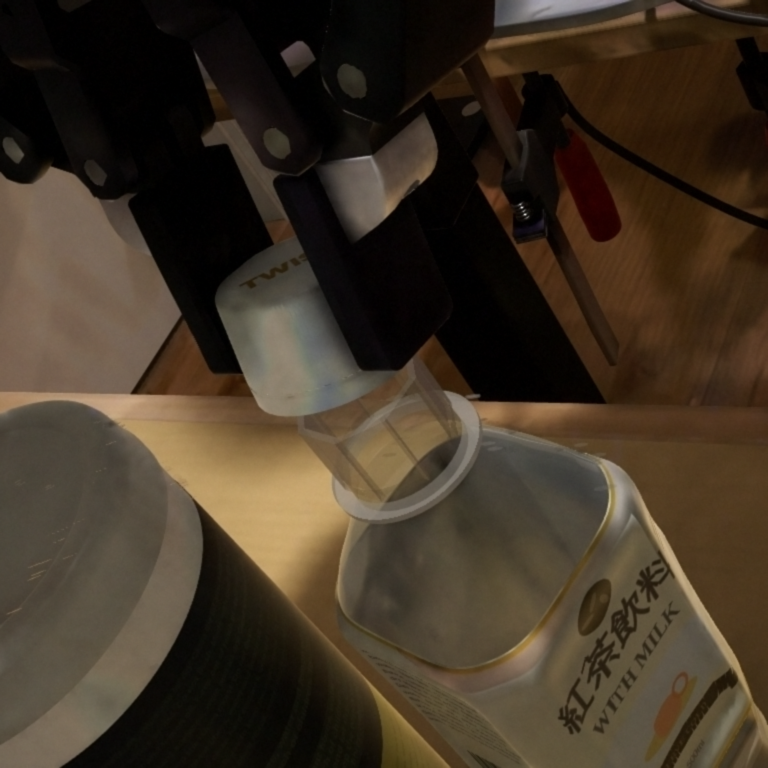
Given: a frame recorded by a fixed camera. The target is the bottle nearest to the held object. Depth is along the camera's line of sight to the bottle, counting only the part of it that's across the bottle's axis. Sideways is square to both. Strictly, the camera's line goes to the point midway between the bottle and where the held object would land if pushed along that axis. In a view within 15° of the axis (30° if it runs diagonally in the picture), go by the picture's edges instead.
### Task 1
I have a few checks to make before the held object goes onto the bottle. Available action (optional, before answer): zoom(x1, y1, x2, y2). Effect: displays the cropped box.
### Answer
zoom(220, 240, 550, 570)
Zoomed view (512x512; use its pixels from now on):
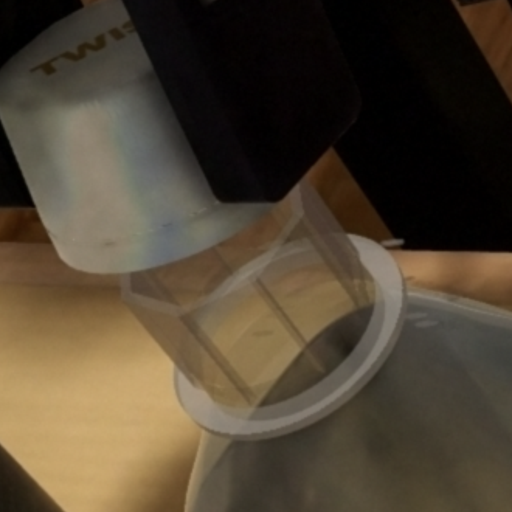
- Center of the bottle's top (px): (208, 228)
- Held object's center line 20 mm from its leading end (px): (116, 49)
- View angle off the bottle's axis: 53°
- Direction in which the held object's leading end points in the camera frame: [0.36, 0.82, 0.44]
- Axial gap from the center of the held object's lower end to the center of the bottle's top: 6.3 mm
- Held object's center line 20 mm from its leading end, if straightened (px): (93, 80)
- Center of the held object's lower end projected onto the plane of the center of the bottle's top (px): (207, 230)
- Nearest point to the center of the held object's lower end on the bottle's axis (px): (182, 194)

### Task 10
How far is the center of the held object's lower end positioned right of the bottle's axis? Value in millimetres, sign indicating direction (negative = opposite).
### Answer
-0.1

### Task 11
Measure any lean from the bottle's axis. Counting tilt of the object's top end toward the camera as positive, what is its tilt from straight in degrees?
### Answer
-10°

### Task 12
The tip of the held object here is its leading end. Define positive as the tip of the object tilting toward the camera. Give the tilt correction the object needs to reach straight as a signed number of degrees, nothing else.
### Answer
-10

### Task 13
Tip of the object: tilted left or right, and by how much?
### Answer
Left by 12°

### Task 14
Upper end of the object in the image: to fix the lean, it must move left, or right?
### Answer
left
